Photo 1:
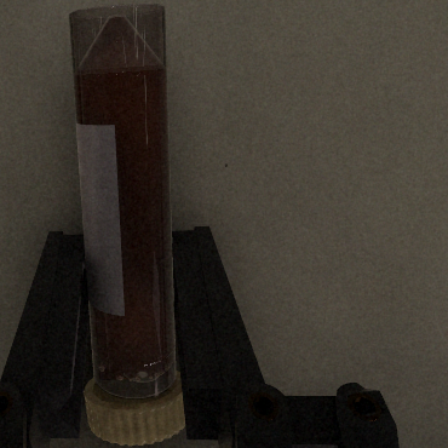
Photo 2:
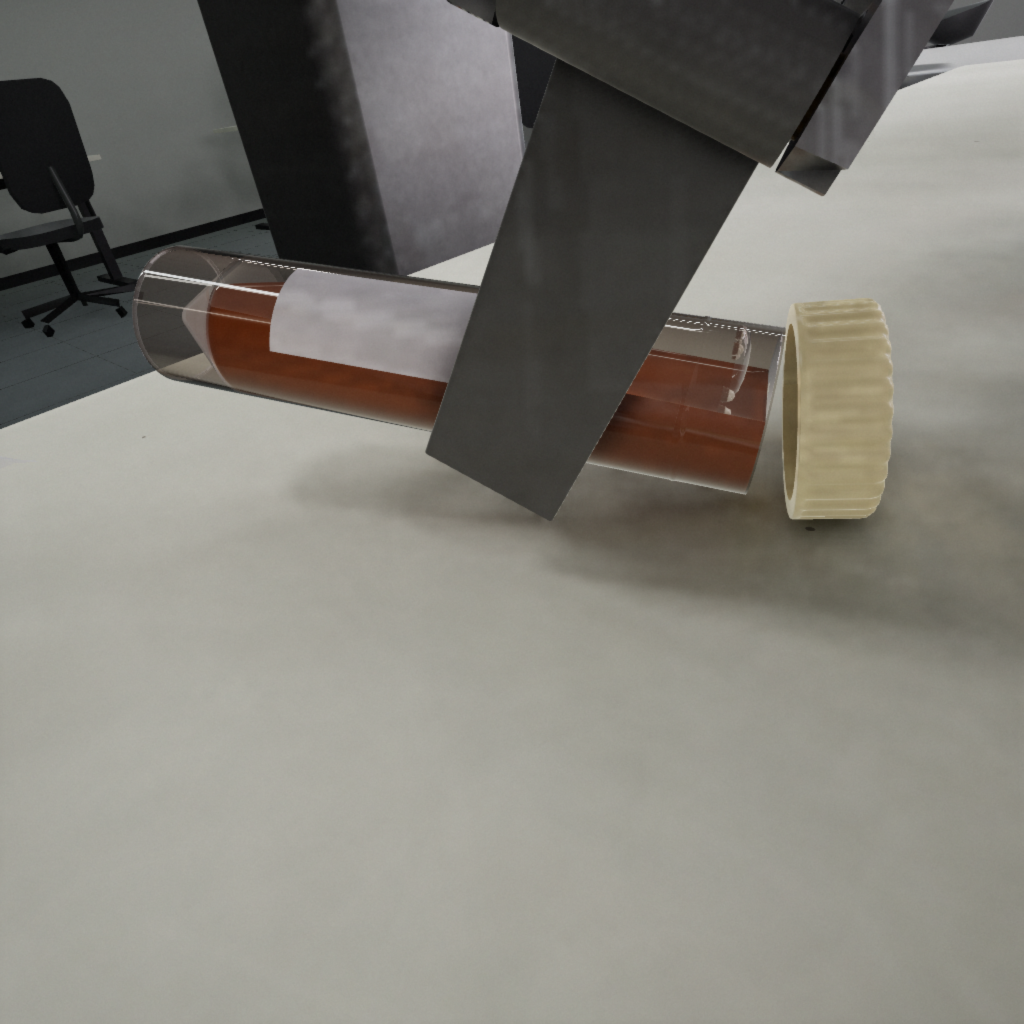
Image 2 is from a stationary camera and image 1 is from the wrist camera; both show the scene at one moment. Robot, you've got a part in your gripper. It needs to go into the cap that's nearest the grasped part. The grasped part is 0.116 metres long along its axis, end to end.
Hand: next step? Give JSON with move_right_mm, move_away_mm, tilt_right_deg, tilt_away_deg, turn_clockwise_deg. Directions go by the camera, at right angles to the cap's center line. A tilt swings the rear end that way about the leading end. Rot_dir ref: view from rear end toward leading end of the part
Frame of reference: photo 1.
{"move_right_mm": -0.5, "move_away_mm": 0.0, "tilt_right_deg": -4, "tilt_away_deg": 12, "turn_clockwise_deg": 0}
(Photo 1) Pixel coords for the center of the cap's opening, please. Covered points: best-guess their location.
[134, 384]
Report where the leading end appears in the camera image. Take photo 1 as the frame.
[134, 373]
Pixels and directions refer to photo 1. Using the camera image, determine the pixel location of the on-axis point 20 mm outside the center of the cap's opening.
[126, 325]
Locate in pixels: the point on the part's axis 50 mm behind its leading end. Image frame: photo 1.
[127, 231]
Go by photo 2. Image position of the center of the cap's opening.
[790, 413]
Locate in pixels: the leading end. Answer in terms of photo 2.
[764, 413]
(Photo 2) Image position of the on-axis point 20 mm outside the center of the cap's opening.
[664, 418]
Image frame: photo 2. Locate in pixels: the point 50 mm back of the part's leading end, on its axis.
[480, 363]
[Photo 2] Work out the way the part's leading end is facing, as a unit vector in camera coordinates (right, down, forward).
[0.94, 0.22, -0.25]
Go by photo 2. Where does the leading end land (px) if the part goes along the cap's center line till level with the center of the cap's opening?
[789, 412]
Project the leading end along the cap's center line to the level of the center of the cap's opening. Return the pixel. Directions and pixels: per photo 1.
[135, 384]
